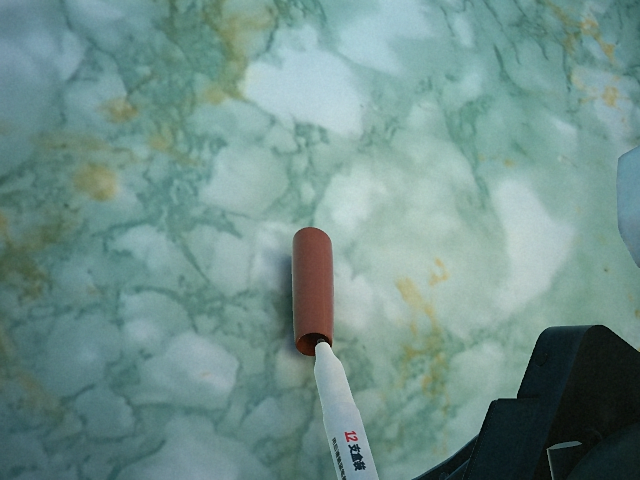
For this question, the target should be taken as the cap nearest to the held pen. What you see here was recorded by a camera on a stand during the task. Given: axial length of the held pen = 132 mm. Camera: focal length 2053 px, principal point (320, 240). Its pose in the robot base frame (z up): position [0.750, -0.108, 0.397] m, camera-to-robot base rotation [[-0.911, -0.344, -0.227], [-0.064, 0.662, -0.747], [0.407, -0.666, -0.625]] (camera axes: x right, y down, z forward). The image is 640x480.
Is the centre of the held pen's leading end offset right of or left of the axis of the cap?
Right
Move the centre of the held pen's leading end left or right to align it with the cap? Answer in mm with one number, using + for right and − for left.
-1.8
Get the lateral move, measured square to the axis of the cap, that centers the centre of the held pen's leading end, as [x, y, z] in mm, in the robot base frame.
[-0.2, -0.1, -4.9]
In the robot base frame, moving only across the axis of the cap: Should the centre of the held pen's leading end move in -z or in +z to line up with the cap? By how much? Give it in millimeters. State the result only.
4.9 mm -z
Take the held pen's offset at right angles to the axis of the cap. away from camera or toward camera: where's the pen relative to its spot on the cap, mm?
toward camera, 4.6 mm
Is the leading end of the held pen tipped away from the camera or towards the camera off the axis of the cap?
Away
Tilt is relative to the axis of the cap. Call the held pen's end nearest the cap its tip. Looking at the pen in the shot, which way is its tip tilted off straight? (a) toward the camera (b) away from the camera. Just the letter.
b
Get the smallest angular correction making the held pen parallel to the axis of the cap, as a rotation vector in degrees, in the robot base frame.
[-11, -1, -5]
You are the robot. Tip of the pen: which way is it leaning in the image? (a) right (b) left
b
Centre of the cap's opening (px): (313, 344)
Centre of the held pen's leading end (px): (320, 339)
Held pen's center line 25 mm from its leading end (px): (336, 397)
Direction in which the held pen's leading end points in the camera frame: [-0.17, -0.58, 0.79]
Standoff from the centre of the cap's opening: 2.5 mm
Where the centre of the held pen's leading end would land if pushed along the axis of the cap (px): (320, 333)
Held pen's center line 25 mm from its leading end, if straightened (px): (321, 407)
